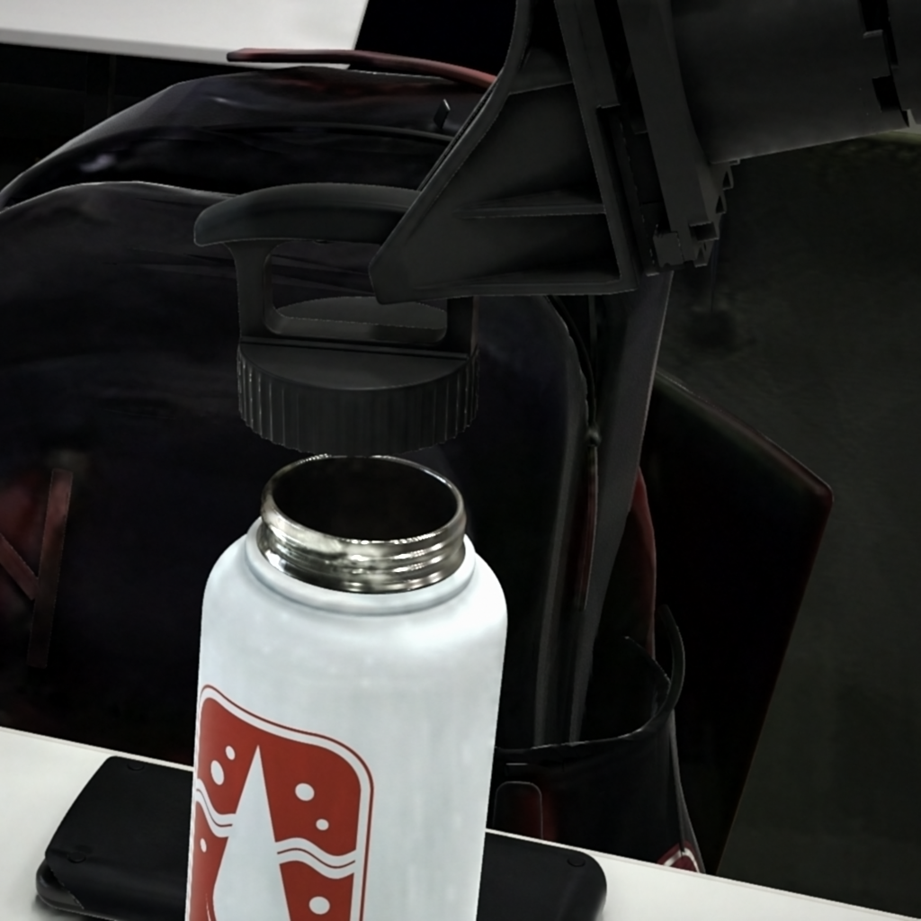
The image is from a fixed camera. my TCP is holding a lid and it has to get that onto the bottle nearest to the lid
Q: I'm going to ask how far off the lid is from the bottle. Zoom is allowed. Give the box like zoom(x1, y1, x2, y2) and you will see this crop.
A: zoom(80, 50, 580, 550)
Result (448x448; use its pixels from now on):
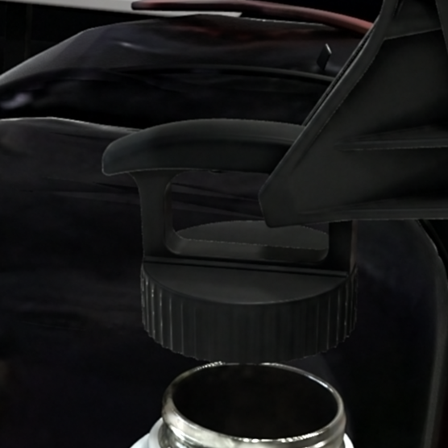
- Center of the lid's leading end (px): (249, 320)
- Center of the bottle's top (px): (255, 399)
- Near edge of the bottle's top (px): (252, 441)
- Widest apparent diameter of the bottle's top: 179 px
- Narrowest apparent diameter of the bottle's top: 81 px
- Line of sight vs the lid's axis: 66 deg
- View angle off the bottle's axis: 63 deg
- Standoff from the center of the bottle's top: 29 mm
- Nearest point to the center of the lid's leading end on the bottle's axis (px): (261, 320)
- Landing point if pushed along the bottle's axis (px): (243, 399)
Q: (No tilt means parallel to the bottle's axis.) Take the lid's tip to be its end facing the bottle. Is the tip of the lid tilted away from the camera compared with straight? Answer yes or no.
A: no
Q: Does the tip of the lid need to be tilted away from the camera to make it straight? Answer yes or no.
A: yes
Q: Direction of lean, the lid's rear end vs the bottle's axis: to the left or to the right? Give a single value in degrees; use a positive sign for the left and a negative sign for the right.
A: +4
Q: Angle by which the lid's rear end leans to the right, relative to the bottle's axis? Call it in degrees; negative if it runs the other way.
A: -4
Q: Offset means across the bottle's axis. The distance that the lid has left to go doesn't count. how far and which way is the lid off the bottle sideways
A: 4 mm left
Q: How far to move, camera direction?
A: 1 mm away from the camera.
